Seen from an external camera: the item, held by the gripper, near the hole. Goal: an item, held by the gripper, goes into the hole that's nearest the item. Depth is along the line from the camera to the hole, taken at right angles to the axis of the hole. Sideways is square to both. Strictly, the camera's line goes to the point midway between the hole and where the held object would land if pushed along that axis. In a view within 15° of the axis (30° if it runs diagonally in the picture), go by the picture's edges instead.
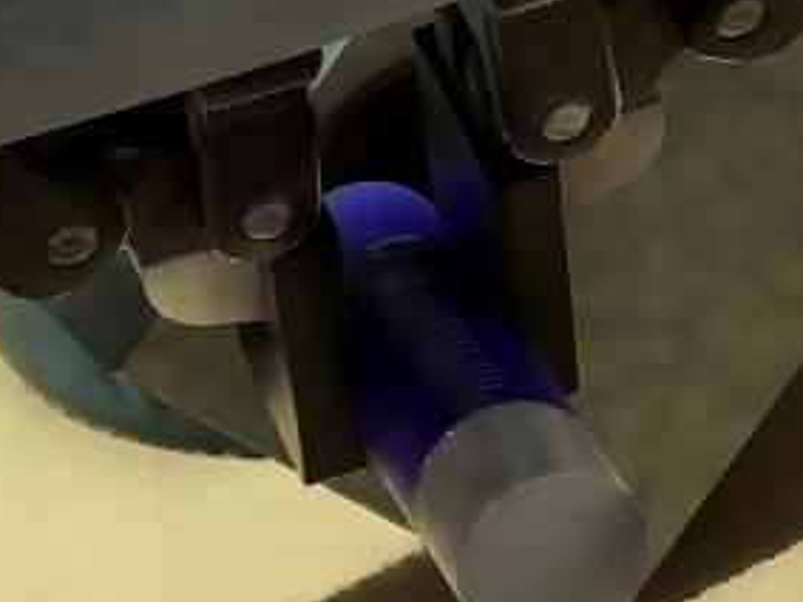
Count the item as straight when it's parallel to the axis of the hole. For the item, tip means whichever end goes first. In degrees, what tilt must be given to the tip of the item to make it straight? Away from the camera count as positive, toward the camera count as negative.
-13°
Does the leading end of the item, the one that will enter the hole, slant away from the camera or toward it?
away
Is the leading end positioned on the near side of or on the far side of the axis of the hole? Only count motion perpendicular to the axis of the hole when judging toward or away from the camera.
near side
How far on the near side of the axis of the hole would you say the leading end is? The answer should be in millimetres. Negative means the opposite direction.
2.9
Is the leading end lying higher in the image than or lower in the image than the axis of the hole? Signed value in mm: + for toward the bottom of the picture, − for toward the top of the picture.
10.6
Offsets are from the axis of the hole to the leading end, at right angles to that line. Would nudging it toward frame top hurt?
No
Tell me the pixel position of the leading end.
x=361, y=265
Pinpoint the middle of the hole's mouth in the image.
x=417, y=175
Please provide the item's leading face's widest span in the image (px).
187 px
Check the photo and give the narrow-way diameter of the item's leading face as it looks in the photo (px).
162 px
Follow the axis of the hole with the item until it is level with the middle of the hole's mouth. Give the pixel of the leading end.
x=331, y=238
